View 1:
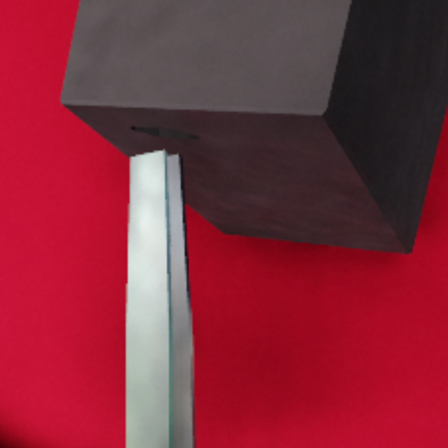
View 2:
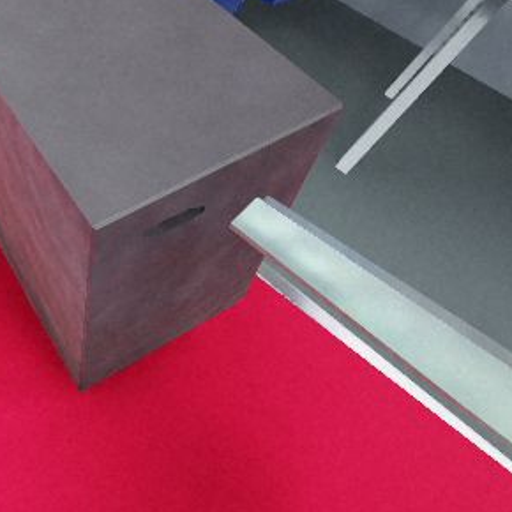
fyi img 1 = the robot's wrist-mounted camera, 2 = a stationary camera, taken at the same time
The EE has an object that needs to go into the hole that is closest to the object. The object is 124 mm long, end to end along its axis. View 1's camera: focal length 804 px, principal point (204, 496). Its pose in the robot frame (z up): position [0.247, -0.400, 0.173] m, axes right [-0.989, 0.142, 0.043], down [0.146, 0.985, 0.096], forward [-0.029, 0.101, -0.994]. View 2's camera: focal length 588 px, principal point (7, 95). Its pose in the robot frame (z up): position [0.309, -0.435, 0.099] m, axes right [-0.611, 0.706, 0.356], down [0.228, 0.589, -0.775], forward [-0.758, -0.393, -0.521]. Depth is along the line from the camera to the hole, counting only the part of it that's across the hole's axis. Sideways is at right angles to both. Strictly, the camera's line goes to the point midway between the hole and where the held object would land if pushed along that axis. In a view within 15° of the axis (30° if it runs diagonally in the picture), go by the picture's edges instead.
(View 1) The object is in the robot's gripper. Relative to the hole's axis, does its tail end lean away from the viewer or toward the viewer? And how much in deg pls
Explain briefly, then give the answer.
If it were straight, the object would be seen about 73° from end-on
It's seen about 66° from end-on
Its tail end leans 73 - 66 = 7° toward the viewer, so its leading end points away from the viewer
=> 7° toward

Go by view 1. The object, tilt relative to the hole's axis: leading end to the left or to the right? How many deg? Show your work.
Leading end at (156, 154)
30 mm back along its center line: (159, 381)
If it were straight, that would be at (109, 378)
The difference has a component of 49.1 px to the right
At about 7.57 px/mm, that's 49.1 / 7.57 = 6.5 mm
Its tail end leans asin(6.5 / 30) = 13° that way, so its leading end points to the left
=> 13° left

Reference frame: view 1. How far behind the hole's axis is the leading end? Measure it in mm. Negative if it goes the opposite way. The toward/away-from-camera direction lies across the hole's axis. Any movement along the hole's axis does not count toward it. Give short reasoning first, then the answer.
View 1: leading end at (156, 154), hole at (165, 133)
View 2: leading end at (246, 209), hole at (174, 221)
Let g be the gap along the axis, d the offset away from view 1's camera, and s the offset to the right in view 1
s ≈ -0.6 mm
In view 1 it looks 2.8 mm out along the axis: 0.95 g + 0.32 d = 2.8
In view 2 it looks 7.4 mm across the axis (right is positive): -0.85 d + 0.52 s = 7.4
Solving: g = 6.0 mm, d = -9.1 mm
=> -9.1
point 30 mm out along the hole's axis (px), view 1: (121, 340)
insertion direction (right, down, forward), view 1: [0.22, -0.97, -0.08]
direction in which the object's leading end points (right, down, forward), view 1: [-0.02, -1.00, 0.02]
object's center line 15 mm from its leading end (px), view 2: (375, 301)
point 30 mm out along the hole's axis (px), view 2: (365, 455)
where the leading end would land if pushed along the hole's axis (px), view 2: (212, 172)
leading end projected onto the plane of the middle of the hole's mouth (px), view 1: (165, 108)
